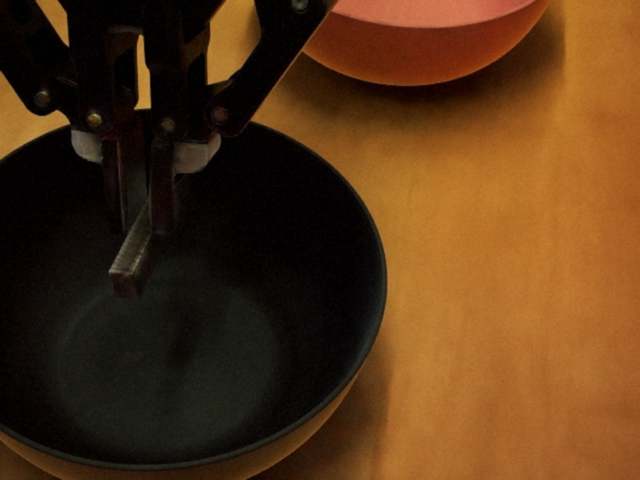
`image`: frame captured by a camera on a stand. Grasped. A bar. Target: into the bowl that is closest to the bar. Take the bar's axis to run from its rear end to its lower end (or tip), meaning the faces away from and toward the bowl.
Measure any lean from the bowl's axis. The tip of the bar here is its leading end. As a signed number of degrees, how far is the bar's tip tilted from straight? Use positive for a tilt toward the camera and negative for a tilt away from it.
+7°

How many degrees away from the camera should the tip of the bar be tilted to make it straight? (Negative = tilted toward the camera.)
7°

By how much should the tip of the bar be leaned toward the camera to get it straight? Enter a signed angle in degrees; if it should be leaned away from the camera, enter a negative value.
-7°

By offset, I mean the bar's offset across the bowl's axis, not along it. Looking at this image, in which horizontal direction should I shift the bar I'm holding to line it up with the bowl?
To the right.

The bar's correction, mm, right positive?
1.2 mm

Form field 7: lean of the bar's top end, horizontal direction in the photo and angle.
Left, 5°

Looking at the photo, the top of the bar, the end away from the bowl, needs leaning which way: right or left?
right

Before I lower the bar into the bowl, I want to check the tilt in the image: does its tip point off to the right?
Yes
